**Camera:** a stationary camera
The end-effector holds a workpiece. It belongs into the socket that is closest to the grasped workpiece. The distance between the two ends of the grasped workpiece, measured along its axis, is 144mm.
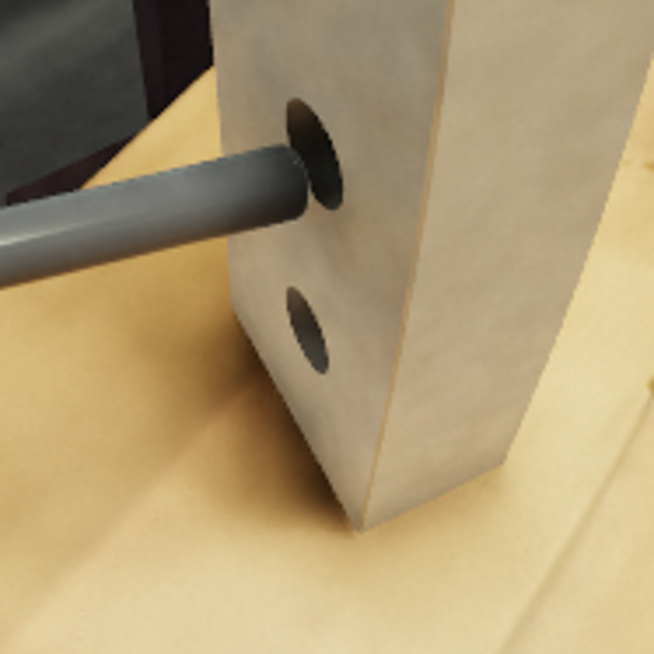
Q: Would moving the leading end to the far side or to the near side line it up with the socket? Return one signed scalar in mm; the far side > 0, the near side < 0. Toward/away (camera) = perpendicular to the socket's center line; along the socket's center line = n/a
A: -2
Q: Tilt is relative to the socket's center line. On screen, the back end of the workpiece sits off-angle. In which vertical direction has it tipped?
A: Up
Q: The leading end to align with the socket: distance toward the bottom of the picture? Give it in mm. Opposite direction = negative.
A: -2
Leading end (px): [299, 178]
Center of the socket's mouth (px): [313, 154]
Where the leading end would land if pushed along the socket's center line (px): [314, 172]
